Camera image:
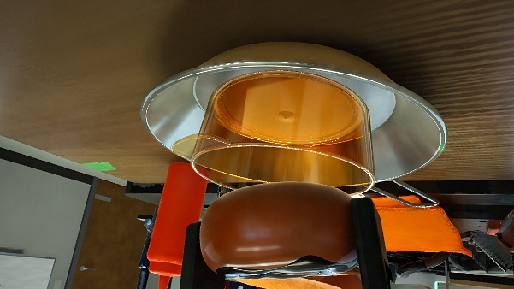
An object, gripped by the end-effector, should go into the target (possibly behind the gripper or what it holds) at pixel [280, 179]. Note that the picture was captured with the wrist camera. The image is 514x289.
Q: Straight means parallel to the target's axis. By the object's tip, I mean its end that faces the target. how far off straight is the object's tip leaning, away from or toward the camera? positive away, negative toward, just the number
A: +4°
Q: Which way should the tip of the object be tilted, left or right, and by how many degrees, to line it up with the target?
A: Right, 8 degrees
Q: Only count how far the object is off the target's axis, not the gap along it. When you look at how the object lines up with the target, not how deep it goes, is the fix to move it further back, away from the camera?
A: Yes
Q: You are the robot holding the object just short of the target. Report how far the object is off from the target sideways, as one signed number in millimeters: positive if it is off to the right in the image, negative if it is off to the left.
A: +2.2 mm
